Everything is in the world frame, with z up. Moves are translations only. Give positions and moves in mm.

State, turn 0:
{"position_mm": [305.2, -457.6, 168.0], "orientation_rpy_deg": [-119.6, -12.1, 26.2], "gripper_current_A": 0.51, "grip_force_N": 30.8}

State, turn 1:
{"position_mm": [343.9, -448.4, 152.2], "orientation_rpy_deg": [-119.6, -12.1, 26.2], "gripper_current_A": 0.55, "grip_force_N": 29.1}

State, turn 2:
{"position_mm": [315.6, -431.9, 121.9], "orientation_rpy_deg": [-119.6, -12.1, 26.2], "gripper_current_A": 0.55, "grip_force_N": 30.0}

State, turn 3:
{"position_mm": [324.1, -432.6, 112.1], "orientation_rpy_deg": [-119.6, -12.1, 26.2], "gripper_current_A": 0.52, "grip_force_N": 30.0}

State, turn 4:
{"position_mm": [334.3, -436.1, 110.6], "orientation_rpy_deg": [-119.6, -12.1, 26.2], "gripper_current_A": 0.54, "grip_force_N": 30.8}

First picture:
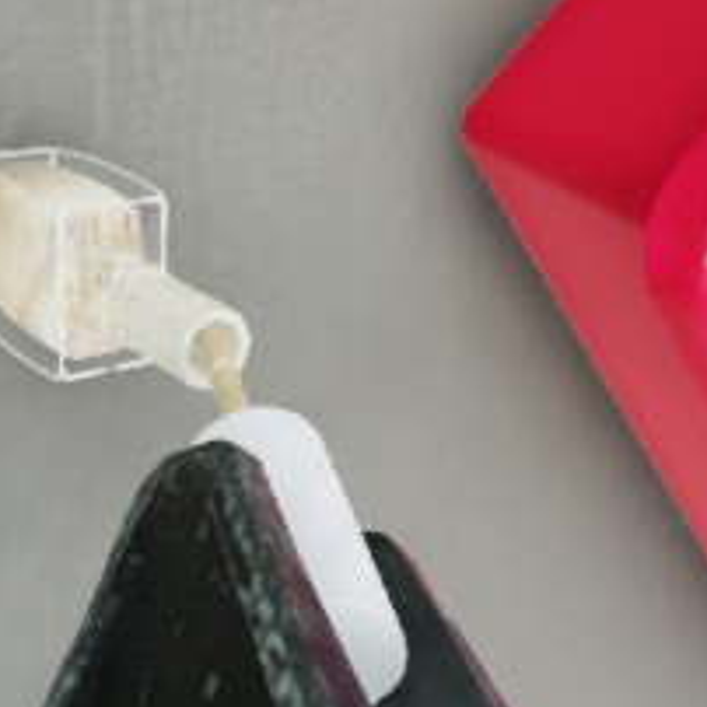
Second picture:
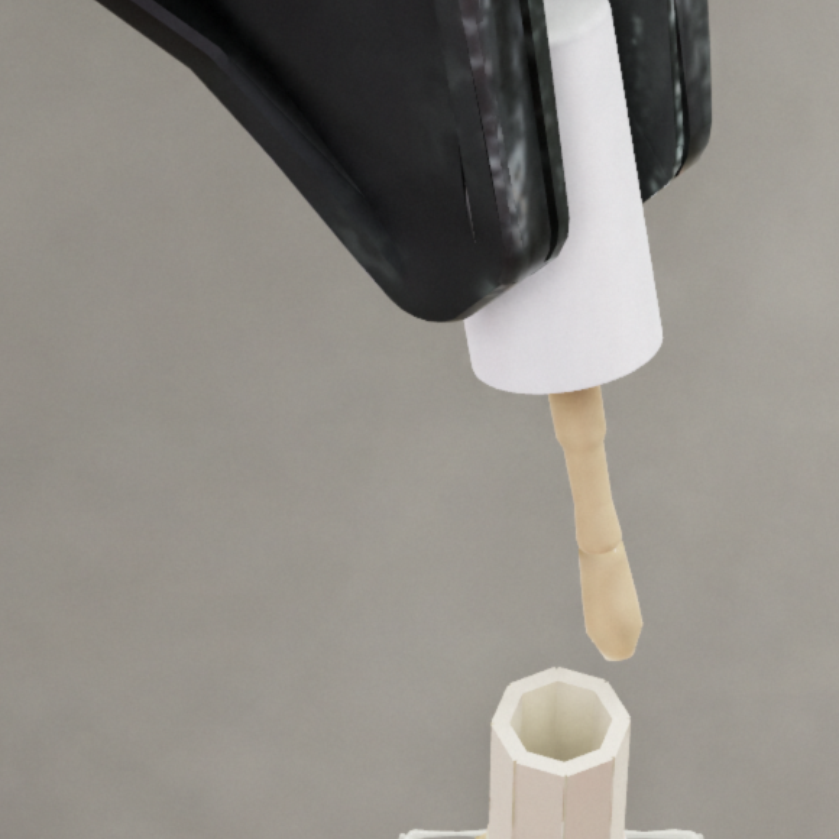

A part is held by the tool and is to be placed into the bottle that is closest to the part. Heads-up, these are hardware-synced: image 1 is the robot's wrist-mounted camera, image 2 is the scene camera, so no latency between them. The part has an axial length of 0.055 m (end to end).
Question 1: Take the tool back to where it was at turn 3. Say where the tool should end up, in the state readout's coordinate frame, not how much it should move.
[324.1, -432.6, 112.1]

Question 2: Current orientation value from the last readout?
[-119.6, -12.1, 26.2]

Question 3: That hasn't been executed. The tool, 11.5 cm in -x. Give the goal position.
[219.3, -436.1, 110.6]

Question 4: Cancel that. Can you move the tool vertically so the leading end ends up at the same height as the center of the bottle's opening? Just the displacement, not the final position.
[0.0, 0.0, -4.1]
